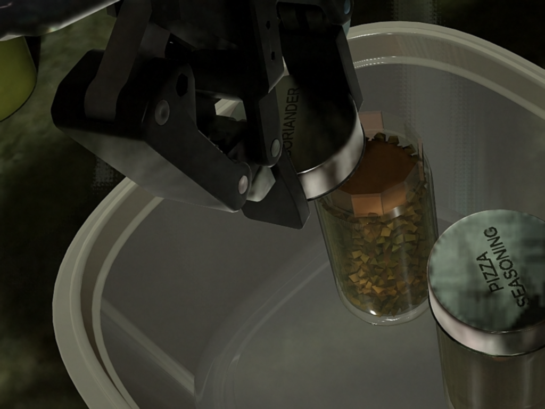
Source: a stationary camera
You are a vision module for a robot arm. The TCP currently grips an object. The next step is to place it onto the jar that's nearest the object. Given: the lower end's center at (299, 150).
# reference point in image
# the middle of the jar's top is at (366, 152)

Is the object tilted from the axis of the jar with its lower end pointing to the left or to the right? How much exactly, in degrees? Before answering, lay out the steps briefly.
Lower end at (299, 150)
10 mm back along its center line: (292, 131)
If it were straight, that would be at (294, 131)
The difference has a component of 1.4 px to the left
At about 3.08 px/mm, that's 1.4 / 3.08 = 0.5 mm
Its top leans asin(0.5 / 10) = 3° that way, so its lower end points to the right
Answer: right, 3°

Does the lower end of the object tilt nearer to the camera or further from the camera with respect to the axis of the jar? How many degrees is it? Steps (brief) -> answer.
If it were straight, the object would be seen about 40° from end-on
It's seen about 41° from end-on
Its top leans 41 - 40 = 1° further from the camera, so its lower end points nearer to the camera
Answer: nearer, 1°

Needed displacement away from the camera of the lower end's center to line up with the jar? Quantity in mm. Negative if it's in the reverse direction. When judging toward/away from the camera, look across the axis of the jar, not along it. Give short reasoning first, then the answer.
Lower end at (299, 150), jar at (366, 152)
Gap along the axis ≈ 4.7 mm
Pushed straight on, it lands at (301, 159)
Its miss has a component of 7.8 px further from the camera
Scale that way ≈ 2.33 px/mm
Offset = 7.8 / 2.33 = 3.3 mm
Answer: -3.3
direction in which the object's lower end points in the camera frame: [0.23, 0.59, 0.78]
